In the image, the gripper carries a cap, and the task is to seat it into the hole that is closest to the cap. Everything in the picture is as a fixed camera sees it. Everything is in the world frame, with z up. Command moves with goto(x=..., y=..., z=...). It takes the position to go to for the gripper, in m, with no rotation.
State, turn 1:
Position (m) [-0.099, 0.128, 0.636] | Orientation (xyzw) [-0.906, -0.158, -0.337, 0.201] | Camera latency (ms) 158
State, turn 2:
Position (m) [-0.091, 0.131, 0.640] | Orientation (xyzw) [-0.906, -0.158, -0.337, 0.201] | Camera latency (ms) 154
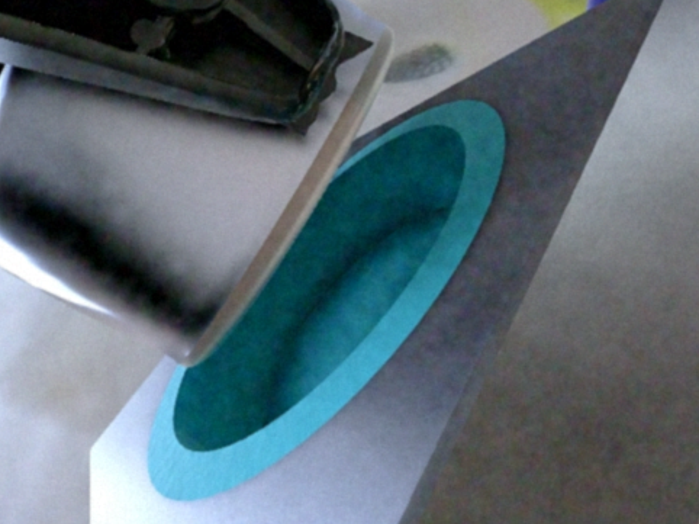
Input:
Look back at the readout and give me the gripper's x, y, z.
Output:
[-0.091, 0.131, 0.640]
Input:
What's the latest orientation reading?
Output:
[-0.906, -0.158, -0.337, 0.201]
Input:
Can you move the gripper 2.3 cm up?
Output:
goto(x=-0.091, y=0.131, z=0.663)
